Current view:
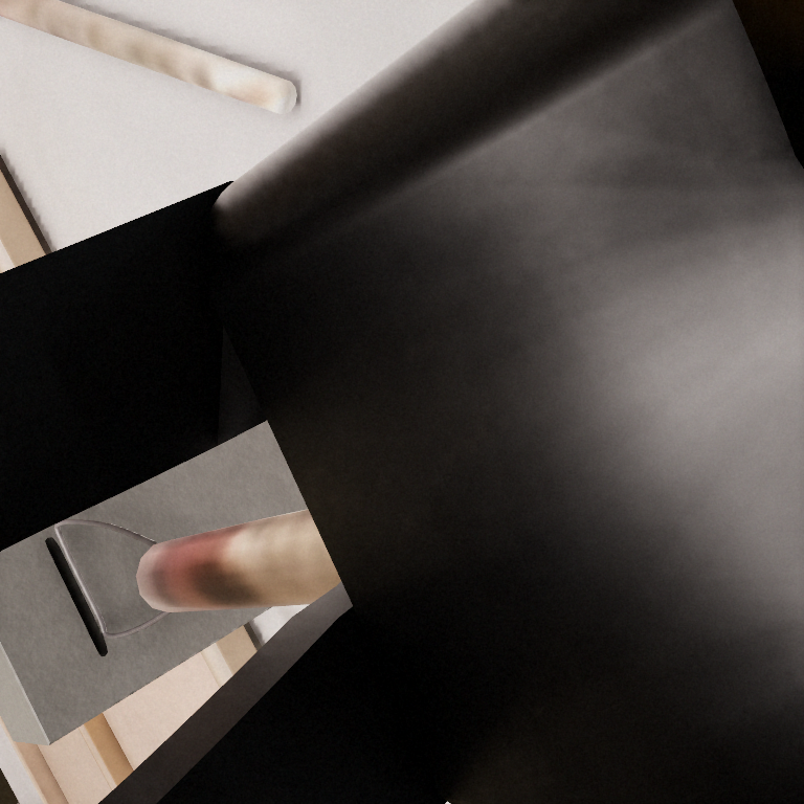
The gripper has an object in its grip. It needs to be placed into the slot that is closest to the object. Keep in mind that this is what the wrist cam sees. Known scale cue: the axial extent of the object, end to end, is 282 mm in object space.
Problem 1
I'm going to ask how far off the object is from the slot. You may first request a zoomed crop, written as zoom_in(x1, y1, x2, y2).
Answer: zoom_in(0, 384, 420, 804)
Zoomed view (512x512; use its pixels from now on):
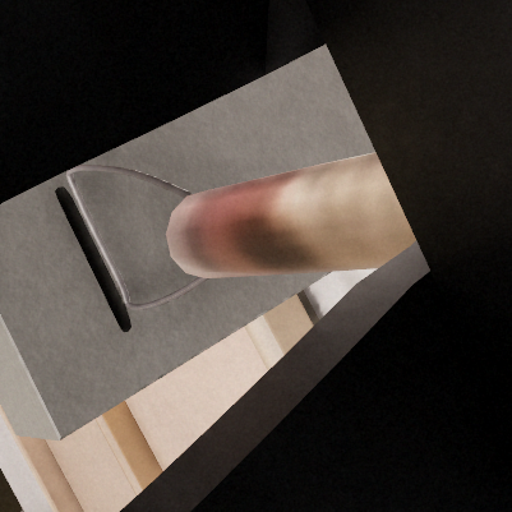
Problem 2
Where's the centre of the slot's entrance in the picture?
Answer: (94, 258)
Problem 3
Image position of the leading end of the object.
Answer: (97, 240)
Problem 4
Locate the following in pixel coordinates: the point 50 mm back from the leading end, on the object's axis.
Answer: (197, 224)
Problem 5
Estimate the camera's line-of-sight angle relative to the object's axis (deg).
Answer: 22°
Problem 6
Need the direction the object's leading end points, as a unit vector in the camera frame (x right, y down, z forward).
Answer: [-0.66, 0.21, 0.72]
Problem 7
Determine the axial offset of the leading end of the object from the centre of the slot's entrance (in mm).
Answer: 2.7 mm
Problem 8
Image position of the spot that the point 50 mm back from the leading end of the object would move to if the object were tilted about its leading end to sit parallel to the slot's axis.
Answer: (165, 210)
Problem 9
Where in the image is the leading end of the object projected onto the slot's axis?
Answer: (97, 257)
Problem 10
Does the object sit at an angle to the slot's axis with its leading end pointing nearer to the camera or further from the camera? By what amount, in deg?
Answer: nearer, 6°
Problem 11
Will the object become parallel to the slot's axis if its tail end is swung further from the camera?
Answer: no
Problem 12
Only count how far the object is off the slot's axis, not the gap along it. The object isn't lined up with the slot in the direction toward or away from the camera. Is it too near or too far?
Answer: Too far
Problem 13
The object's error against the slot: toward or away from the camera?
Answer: Away
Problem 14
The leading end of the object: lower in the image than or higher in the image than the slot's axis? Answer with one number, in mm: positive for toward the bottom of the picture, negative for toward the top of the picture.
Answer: -3.5
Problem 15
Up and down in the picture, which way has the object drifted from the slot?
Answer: Up
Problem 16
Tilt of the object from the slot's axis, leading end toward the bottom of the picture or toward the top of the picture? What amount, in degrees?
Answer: up, 6°
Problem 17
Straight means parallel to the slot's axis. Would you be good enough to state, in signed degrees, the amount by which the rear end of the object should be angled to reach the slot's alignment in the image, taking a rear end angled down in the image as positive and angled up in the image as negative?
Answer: -6°
